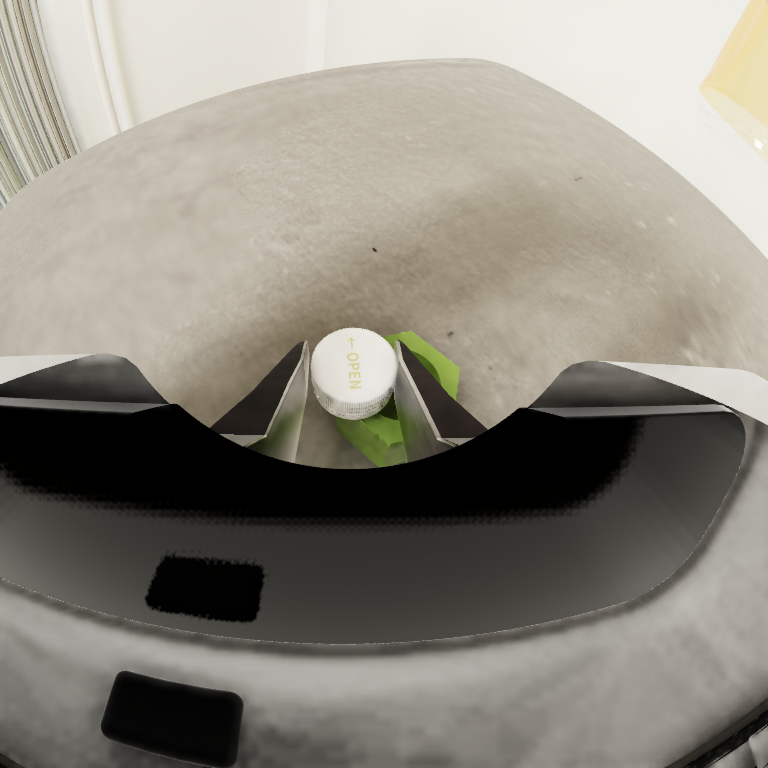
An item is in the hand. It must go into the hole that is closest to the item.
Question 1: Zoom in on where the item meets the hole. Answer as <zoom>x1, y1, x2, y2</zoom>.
<zoom>180, 190, 490, 500</zoom>
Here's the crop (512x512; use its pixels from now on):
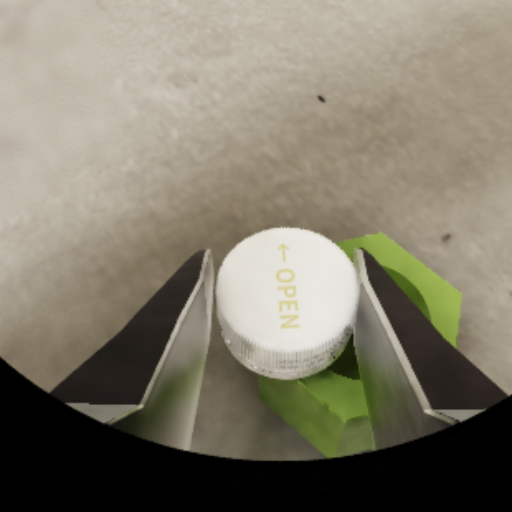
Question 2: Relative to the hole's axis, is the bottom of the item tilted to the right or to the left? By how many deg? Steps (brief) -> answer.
Bottom at (286, 318)
10 mm back along its center line: (287, 296)
If it were straight, that would be at (287, 296)
The difference has a component of 0.4 px to the left
At about 4.71 px/mm, that's 0.4 / 4.71 = 0.1 mm
Its rear end leans asin(0.1 / 10) = 1° that way, so its bottom points to the right
Answer: Right, 1°
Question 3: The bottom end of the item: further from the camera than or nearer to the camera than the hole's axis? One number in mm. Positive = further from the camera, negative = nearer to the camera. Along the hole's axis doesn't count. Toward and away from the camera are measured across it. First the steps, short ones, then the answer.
Bottom at (286, 318), hole at (365, 318)
Gap along the axis ≈ 2.3 mm
Pushed straight in, it lands at (285, 322)
Its miss has a component of 19.6 px nearer to the camera
Scale that way ≈ 3.84 px/mm
Offset = 19.6 / 3.84 = 5.1 mm
Answer: -5.1
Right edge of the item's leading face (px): (351, 330)
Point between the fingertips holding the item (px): (286, 263)
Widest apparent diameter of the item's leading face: 132 px
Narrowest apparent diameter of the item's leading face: 118 px
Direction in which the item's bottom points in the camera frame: [-0.10, 0.45, 0.89]
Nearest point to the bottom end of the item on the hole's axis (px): (367, 313)
